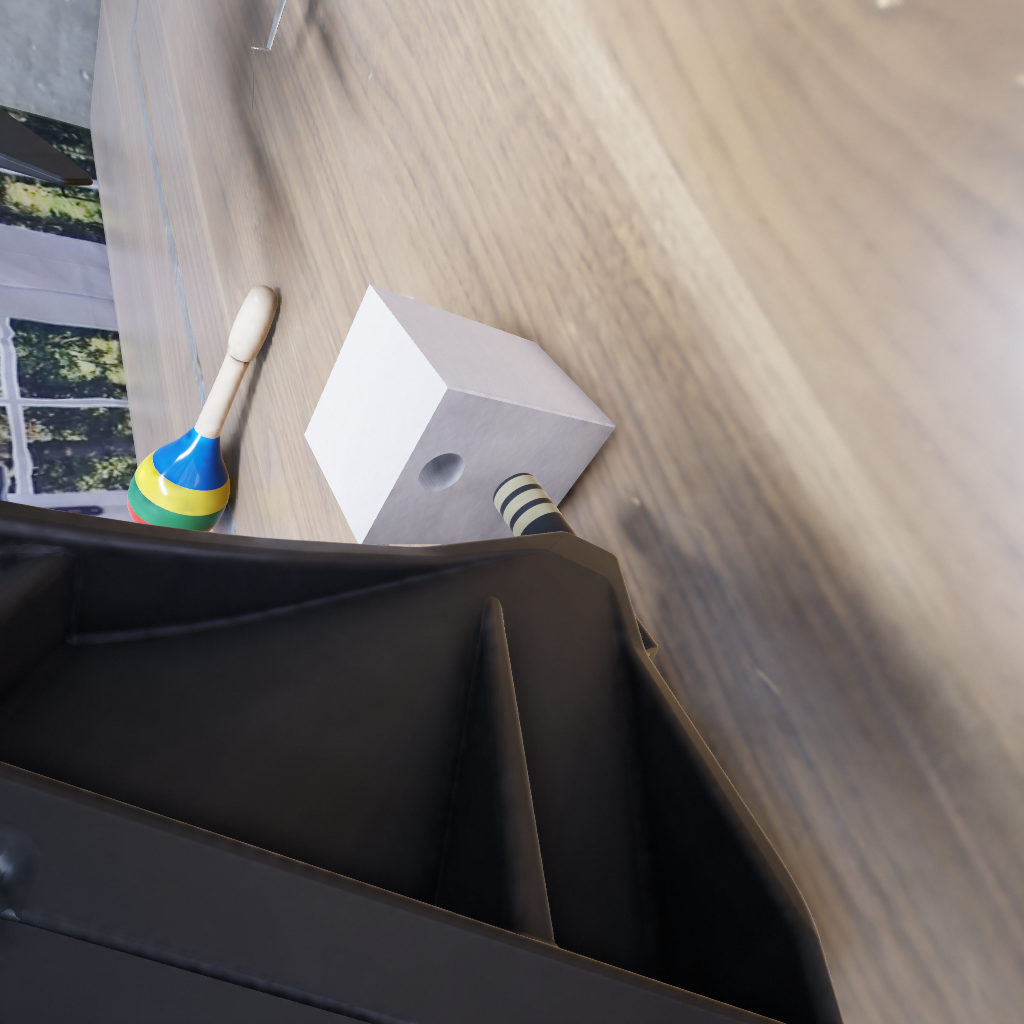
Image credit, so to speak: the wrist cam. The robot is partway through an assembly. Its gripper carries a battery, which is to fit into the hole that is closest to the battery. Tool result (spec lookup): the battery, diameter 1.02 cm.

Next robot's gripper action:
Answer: Shift the battery 10.6 mm left. Then push it straight in.
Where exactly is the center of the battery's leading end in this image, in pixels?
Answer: (511, 486)
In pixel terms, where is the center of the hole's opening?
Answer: (441, 473)
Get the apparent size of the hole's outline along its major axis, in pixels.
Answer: 51
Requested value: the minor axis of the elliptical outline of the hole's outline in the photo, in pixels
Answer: 32
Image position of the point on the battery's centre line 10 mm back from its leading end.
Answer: (534, 520)
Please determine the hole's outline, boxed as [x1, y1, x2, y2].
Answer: [418, 453, 464, 491]
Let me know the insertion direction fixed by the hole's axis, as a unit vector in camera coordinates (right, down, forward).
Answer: [-0.49, -0.69, 0.53]
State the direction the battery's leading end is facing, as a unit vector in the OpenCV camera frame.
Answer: [-0.47, -0.70, 0.54]
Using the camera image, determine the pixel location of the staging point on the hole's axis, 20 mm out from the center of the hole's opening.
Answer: (483, 536)
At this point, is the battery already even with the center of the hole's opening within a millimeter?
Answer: no
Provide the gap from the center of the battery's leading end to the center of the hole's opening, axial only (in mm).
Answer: 14.0
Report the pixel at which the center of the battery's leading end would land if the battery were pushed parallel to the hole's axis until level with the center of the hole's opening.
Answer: (480, 444)
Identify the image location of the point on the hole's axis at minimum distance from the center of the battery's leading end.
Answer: (470, 516)
